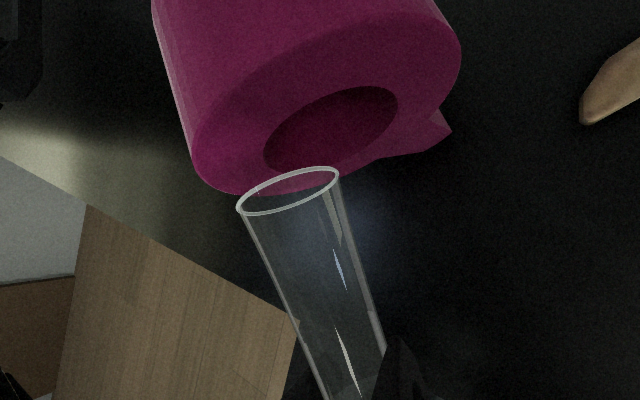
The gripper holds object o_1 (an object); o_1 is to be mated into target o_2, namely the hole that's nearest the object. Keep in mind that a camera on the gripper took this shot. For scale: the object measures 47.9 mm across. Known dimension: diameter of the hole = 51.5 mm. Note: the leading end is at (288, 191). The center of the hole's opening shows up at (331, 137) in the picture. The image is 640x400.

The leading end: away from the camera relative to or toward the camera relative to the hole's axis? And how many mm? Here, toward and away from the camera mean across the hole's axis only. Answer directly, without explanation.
away, 26.0 mm
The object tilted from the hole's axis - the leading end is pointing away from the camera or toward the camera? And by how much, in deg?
toward, 3°
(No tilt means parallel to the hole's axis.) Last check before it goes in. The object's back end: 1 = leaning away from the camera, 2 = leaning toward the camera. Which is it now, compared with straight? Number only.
1
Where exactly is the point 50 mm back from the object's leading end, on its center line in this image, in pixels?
(329, 301)
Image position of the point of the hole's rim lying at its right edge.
(397, 110)
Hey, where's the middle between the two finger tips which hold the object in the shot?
(364, 353)
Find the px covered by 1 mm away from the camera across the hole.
1.3
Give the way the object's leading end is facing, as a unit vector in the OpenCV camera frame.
[-0.36, -0.91, 0.23]
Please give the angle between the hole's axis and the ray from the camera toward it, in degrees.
64°
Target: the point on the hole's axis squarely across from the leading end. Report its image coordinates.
(335, 146)
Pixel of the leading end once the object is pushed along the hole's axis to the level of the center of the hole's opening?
(285, 184)
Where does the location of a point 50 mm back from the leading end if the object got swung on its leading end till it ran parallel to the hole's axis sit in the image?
(330, 301)
